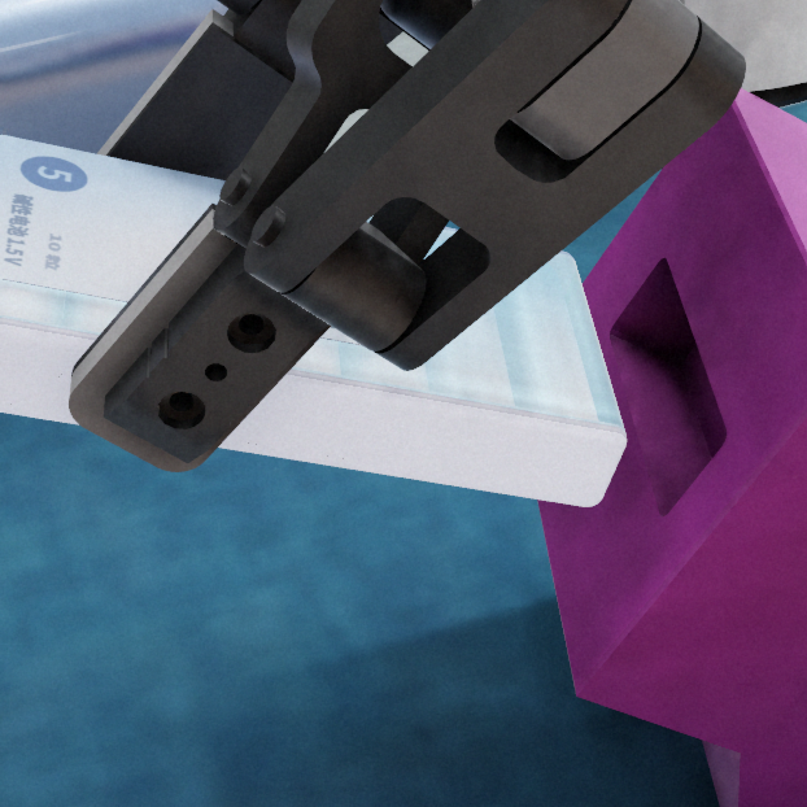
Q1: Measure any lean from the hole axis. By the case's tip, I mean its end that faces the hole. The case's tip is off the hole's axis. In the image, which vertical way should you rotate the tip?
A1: Down

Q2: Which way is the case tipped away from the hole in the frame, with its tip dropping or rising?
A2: rising

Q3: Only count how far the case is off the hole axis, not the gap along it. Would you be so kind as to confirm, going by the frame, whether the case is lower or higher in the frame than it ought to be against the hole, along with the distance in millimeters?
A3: Lower, 5 mm

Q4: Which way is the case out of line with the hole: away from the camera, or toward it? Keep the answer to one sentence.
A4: It is out of line toward the camera.

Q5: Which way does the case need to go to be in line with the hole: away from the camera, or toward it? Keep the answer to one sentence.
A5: It needs to go away from the camera.

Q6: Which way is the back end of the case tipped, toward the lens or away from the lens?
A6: Away from the lens
